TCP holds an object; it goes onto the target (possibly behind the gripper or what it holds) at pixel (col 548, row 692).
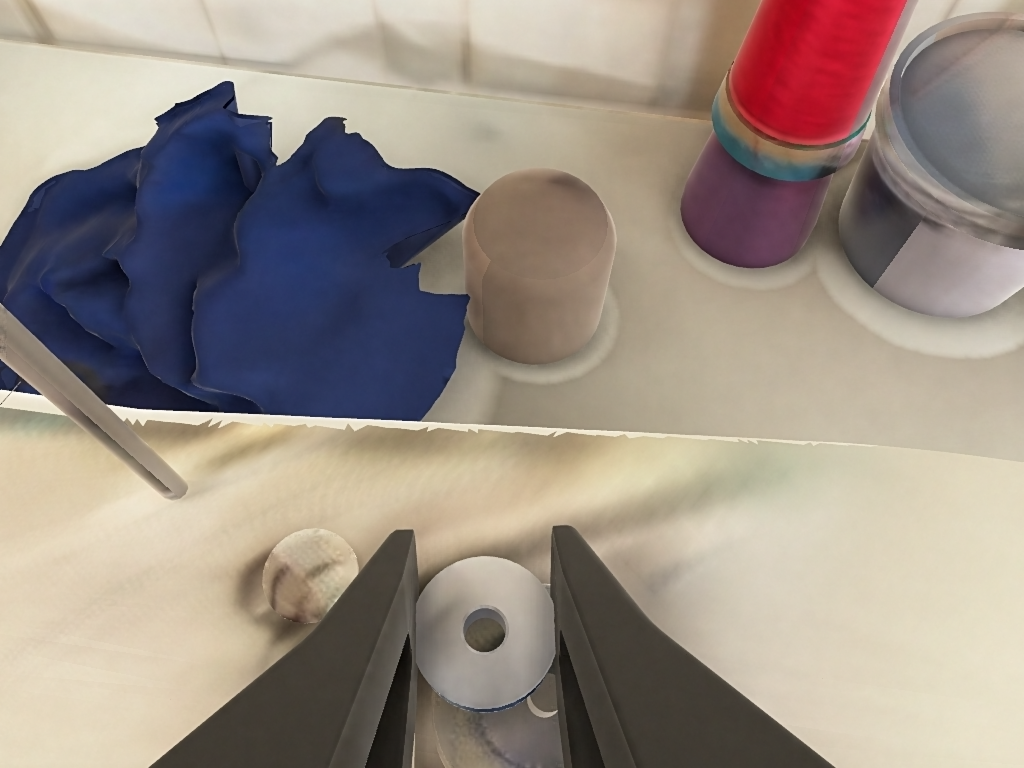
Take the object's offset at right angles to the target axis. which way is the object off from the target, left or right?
left
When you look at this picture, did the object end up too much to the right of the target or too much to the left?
left
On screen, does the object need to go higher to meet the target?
No
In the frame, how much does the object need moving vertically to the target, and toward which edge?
7.4 mm, toward the bottom edge
